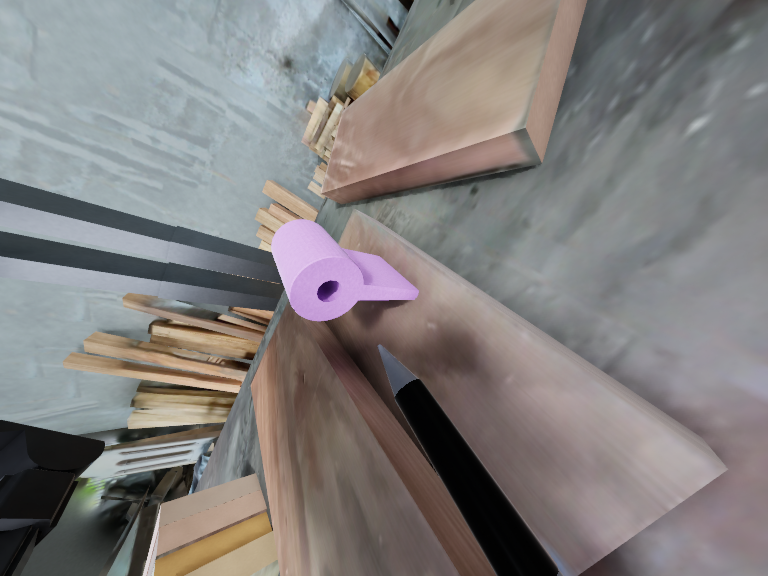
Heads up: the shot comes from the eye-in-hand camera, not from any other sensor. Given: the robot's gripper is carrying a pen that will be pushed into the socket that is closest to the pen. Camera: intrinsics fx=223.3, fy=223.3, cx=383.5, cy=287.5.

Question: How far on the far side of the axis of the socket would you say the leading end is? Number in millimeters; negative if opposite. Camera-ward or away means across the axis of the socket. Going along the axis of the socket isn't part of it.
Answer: +2.1

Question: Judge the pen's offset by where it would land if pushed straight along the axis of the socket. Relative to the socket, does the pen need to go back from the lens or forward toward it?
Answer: Forward toward the lens, 2.1 mm.
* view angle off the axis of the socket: 38 deg
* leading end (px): (379, 345)
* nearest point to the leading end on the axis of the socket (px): (365, 349)
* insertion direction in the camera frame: [-0.50, -0.52, 0.69]
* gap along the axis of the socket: 28.6 mm

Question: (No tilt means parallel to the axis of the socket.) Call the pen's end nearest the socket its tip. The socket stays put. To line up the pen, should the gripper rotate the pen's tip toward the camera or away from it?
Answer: Rotate the tip 3° away from the camera.
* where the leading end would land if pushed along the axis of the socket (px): (340, 290)
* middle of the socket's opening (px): (329, 291)
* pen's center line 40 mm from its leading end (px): (505, 538)
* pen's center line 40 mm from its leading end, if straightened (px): (510, 536)
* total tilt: 3 deg
